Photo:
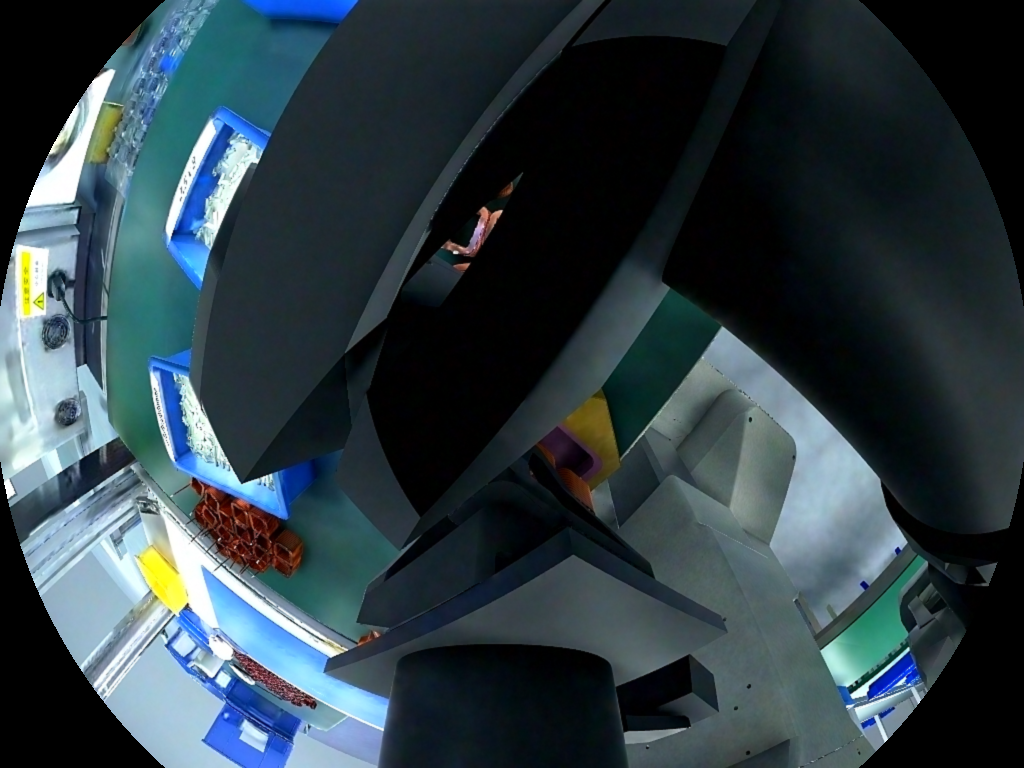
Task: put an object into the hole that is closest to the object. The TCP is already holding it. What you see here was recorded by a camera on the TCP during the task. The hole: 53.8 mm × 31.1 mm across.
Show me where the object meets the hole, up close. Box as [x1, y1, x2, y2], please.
[440, 380, 610, 550]
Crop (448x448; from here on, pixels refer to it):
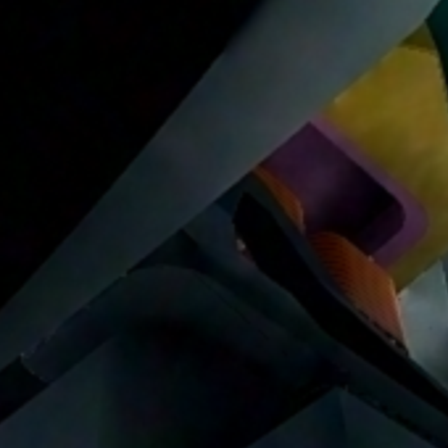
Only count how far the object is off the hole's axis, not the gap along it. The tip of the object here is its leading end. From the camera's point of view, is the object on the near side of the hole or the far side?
The near side.
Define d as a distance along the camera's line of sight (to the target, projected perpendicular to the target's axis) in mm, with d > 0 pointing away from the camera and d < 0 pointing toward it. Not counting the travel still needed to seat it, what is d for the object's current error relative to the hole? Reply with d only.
-2.2
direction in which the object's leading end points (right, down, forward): [0.03, -0.37, 0.93]
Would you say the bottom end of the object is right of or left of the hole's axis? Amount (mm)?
left, 4.9 mm
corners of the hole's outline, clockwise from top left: (156, 160), (250, 69), (417, 216), (322, 295)
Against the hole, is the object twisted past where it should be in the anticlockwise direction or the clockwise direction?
clockwise
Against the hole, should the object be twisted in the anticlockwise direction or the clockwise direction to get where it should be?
anticlockwise
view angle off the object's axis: 37 degrees
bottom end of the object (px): (263, 260)
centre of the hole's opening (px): (289, 189)
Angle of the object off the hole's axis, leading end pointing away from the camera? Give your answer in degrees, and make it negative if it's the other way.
-3
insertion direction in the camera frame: [0.10, -0.32, 0.94]
